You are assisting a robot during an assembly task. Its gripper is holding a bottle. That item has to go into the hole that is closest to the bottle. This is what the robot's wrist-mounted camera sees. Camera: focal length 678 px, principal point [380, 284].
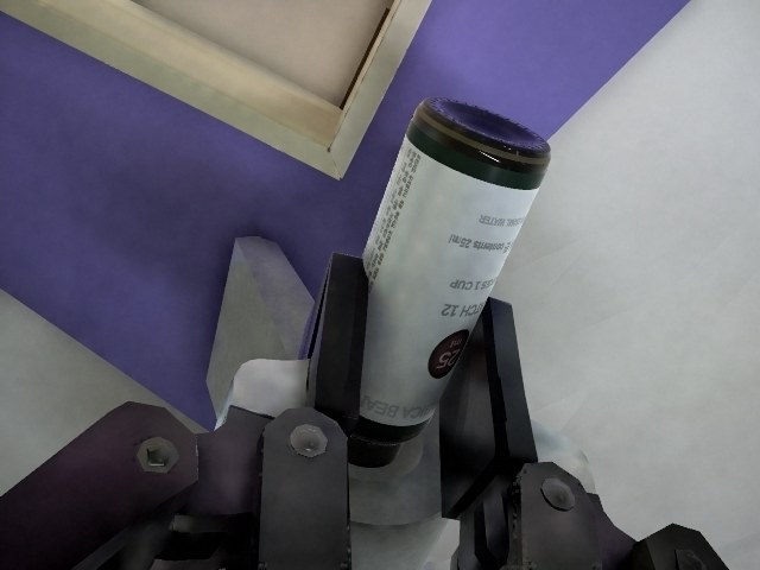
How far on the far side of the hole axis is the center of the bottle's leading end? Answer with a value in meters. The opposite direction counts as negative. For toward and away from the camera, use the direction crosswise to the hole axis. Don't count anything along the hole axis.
-0.003
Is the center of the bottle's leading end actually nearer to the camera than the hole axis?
yes
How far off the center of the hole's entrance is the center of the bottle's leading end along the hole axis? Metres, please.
0.001 m
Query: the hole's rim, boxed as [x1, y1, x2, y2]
[298, 386, 423, 481]
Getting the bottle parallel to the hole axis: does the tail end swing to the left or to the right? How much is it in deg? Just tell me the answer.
1 degree left
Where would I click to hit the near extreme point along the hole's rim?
[344, 475]
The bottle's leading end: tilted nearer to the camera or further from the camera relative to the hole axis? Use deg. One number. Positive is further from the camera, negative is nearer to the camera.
-3
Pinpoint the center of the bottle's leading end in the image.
[359, 435]
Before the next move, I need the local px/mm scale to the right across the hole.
4.7
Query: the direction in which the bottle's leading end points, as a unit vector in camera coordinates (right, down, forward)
[-0.32, 0.84, 0.45]
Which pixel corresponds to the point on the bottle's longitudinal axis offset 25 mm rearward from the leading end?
[398, 340]
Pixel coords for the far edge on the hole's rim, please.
[376, 392]
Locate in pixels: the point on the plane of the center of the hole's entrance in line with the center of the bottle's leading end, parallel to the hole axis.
[358, 437]
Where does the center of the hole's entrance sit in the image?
[361, 430]
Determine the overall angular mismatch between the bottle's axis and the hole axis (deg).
3
